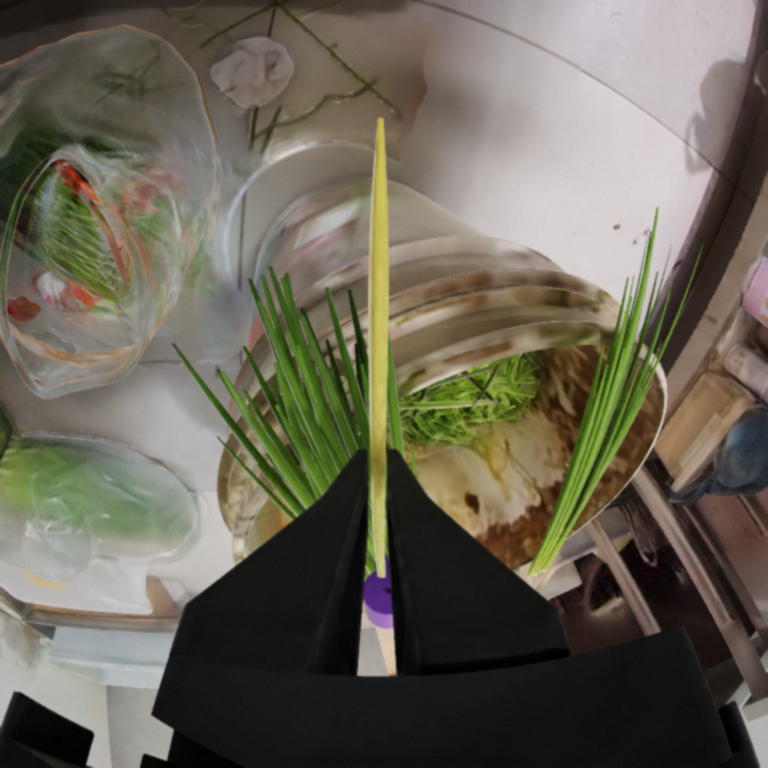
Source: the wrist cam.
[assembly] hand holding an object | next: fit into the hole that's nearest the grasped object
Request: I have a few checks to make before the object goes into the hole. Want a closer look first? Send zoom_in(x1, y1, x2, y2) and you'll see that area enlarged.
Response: zoom_in(320, 520, 420, 620)
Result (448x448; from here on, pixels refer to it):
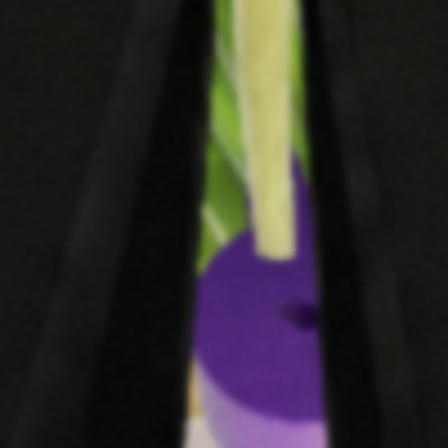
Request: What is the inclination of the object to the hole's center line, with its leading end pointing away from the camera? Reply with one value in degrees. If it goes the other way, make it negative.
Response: -1
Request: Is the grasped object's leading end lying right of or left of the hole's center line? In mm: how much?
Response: left, 3 mm
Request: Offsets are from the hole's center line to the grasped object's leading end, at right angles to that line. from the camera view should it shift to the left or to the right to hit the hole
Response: to the right
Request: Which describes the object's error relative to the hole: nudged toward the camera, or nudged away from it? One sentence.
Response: It's nudged away from the camera.
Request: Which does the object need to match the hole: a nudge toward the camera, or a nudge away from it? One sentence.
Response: It needs a nudge toward the camera.
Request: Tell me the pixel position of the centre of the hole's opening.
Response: [304, 316]
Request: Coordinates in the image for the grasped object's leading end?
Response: [276, 258]
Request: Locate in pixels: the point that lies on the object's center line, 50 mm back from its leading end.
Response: [276, 41]
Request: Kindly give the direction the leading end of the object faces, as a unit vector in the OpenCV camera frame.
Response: [0.00, 0.76, 0.65]
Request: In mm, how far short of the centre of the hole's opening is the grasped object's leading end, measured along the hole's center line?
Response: 5 mm
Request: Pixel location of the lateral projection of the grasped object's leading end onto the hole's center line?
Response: [304, 301]
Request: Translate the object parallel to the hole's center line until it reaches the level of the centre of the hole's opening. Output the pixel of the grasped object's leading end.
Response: [276, 273]
